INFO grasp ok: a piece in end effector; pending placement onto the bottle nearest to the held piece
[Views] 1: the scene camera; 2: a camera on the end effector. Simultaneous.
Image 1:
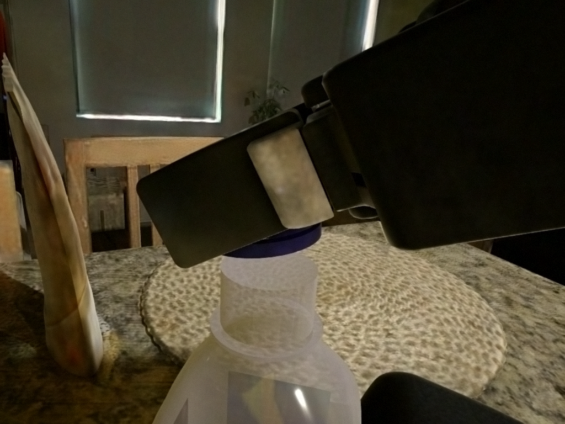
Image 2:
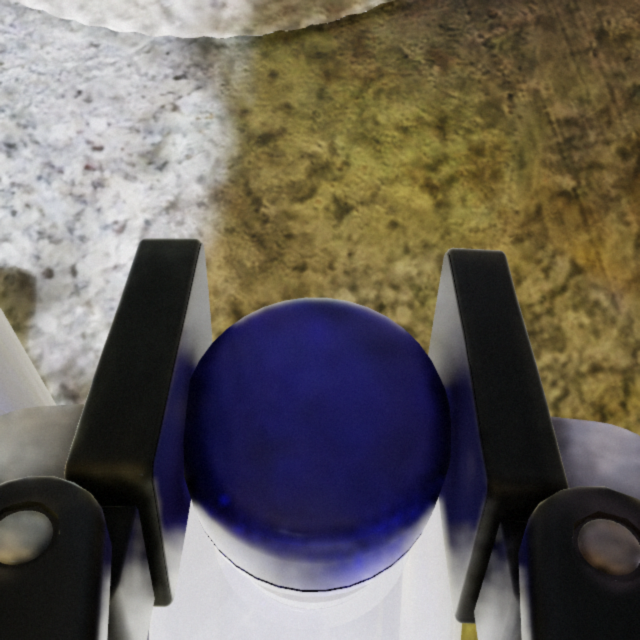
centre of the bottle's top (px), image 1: (269, 265)
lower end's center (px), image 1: (262, 235)
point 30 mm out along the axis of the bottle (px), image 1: (278, 154)
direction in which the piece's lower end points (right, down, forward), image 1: [0.05, 0.95, 0.29]
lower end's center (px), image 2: (314, 470)
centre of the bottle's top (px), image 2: (313, 500)
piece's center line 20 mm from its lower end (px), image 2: (315, 408)
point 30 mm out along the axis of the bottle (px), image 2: (315, 454)
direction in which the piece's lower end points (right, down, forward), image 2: [-0.01, 0.49, 0.87]
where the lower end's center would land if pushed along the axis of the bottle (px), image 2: (313, 482)
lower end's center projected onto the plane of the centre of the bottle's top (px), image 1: (260, 264)
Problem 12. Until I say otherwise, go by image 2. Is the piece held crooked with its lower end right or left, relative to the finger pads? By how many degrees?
right, 0.7°
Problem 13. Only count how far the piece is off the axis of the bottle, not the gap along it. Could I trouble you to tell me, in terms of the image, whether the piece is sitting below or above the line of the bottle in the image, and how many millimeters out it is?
Above, 3 mm
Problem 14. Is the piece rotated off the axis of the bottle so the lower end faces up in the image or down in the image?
down
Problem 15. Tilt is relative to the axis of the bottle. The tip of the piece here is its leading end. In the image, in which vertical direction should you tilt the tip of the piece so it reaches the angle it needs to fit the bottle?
Up
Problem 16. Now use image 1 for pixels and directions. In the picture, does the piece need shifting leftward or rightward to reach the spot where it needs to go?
It needs shifting rightward.
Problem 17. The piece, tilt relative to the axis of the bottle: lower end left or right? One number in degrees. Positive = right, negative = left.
7.8
